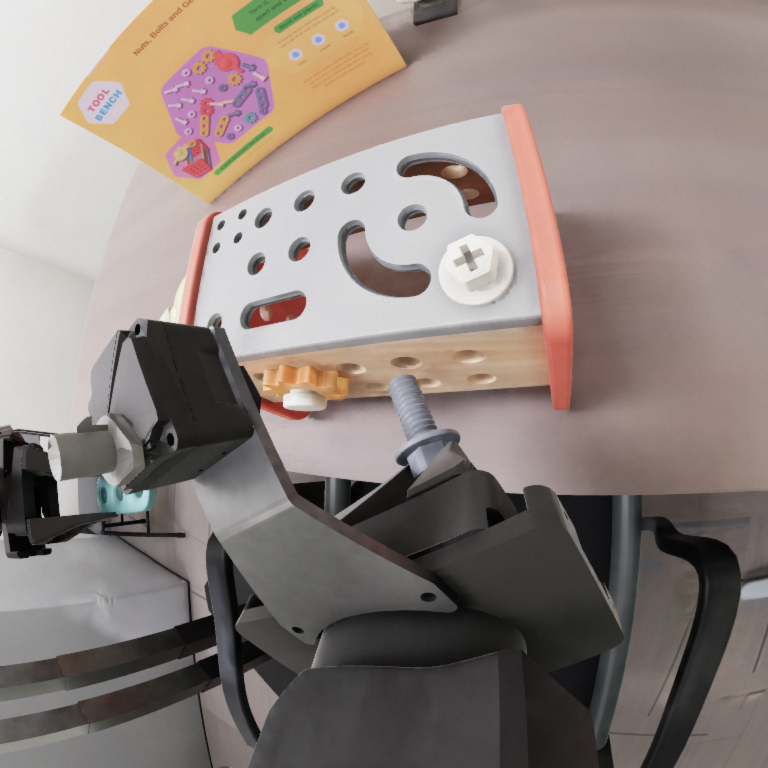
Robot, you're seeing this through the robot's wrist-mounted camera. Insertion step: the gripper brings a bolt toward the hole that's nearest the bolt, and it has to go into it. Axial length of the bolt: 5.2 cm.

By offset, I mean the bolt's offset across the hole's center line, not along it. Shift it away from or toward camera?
Away
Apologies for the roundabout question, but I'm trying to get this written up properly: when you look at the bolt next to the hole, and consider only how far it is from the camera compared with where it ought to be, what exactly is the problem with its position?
It's too close to the camera
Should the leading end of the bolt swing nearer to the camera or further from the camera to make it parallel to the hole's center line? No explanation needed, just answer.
Nearer
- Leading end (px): [401, 380]
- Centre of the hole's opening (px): [406, 363]
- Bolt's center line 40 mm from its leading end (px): [428, 448]
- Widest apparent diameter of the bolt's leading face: 27 px
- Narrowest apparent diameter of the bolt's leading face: 14 px
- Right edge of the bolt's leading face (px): [414, 377]
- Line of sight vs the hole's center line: 68 degrees
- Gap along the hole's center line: 11.7 mm
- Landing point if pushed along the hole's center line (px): [403, 360]
